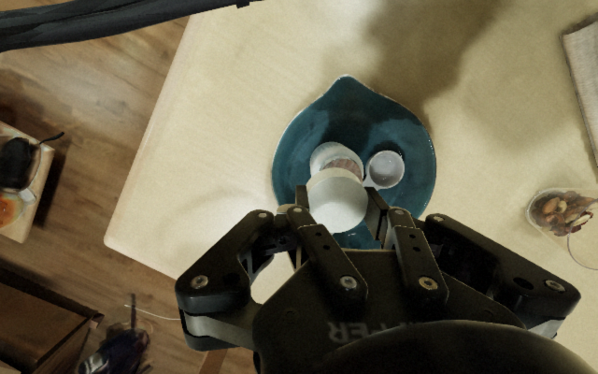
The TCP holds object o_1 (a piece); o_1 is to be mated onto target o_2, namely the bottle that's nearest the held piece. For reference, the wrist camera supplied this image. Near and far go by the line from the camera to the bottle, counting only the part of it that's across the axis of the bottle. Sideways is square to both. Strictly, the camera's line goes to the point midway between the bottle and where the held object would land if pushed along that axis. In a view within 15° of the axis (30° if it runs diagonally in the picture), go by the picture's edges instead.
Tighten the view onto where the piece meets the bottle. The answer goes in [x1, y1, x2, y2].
[260, 110, 370, 220]
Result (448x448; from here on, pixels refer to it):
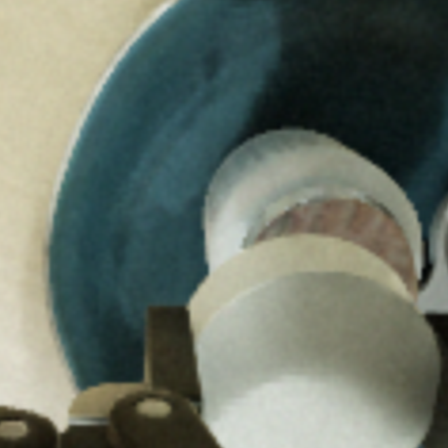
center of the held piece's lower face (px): (297, 349)
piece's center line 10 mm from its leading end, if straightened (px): (304, 366)
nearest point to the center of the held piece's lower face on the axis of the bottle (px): (357, 323)
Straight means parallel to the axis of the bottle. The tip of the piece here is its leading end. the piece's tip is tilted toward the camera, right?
yes
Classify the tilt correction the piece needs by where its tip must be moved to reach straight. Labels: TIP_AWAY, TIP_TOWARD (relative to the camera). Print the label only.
TIP_AWAY
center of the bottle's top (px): (333, 284)
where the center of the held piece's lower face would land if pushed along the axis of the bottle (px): (282, 306)
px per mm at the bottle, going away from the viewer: 4.6
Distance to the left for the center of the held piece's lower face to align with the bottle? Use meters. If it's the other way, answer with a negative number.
-0.0116
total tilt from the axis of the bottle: 9 deg
